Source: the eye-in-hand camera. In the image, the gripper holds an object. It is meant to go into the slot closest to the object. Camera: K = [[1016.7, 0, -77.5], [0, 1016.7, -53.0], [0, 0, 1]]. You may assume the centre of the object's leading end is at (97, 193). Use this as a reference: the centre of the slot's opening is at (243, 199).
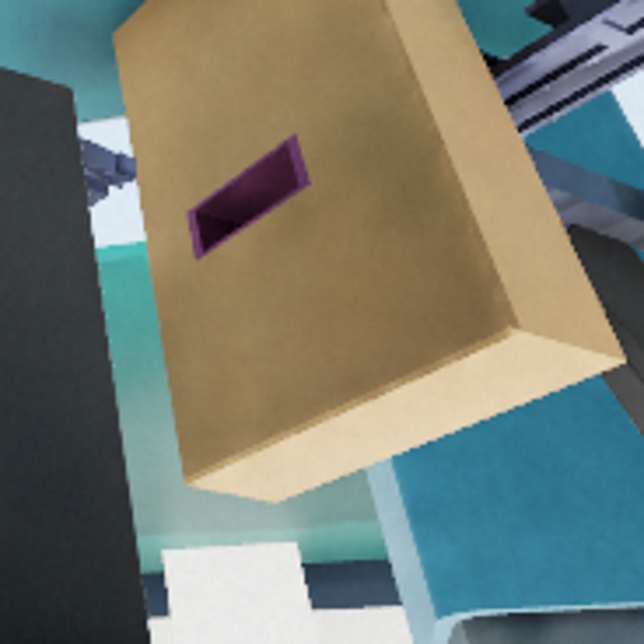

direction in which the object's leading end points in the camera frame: [0.87, 0.42, 0.25]
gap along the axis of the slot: 26.9 mm
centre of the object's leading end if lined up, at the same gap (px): (99, 155)
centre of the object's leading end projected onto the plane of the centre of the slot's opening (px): (244, 235)

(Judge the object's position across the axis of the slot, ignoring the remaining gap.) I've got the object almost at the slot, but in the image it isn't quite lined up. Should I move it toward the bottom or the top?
top

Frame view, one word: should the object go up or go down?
up

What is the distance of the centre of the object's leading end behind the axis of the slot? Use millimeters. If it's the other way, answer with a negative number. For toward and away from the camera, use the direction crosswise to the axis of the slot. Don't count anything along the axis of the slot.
-2.1

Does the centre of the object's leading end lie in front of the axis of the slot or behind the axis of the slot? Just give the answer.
in front

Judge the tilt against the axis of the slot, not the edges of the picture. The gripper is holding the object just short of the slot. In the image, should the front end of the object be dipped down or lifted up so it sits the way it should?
up

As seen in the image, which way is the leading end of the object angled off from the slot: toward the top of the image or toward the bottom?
bottom

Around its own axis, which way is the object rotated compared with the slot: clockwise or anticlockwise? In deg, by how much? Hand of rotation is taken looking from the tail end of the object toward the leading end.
clockwise, 7°

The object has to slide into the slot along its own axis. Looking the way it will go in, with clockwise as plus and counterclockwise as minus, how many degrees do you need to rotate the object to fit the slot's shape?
-7°

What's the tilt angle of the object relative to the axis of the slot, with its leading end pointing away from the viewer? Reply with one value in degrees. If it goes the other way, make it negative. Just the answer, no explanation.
-3

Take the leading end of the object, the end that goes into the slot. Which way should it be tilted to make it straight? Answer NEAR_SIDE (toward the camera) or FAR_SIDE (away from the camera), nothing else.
FAR_SIDE
